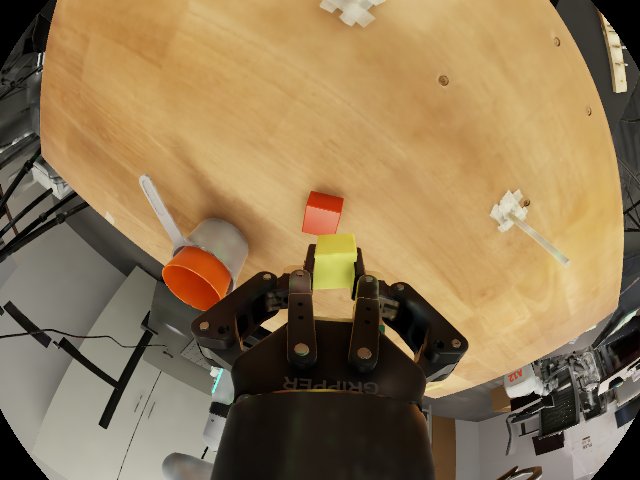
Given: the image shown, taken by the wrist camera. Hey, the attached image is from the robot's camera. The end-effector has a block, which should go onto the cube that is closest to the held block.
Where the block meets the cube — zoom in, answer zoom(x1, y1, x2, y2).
zoom(270, 180, 410, 320)
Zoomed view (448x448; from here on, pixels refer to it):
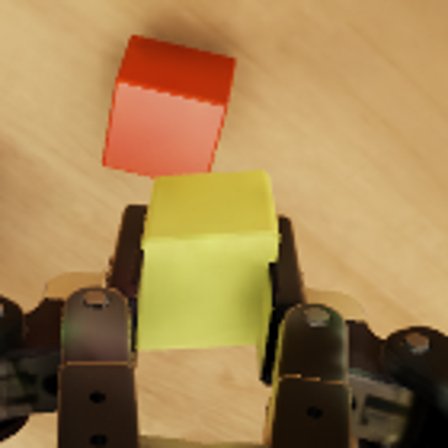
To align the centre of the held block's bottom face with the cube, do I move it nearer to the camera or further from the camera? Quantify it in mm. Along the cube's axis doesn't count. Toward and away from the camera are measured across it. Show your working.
Leading end at (205, 223), cube at (161, 137)
Gap along the axis ≈ 37.9 mm
Pushed straight on, it lands at (220, 137)
Its miss has a component of 13.6 px nearer to the camera
Scale that way ≈ 2.81 px/mm
Offset = 13.6 / 2.81 = 4.8 mm
Final answer: 4.8 mm further
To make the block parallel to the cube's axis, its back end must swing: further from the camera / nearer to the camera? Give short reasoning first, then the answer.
If it were straight, the block would be seen about 42° from end-on
It's seen about 26° from end-on
Its back end leans 42 - 26 = 16° nearer to the camera, so its leading end points further from the camera
Final answer: Further
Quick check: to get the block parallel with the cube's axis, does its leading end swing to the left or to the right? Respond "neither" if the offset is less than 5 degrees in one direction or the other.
neither
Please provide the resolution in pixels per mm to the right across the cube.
3.4
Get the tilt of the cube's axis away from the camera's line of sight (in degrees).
36
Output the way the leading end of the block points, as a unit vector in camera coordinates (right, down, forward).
[0.06, -0.40, 0.91]
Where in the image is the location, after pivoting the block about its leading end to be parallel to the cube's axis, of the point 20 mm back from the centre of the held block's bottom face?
(194, 280)
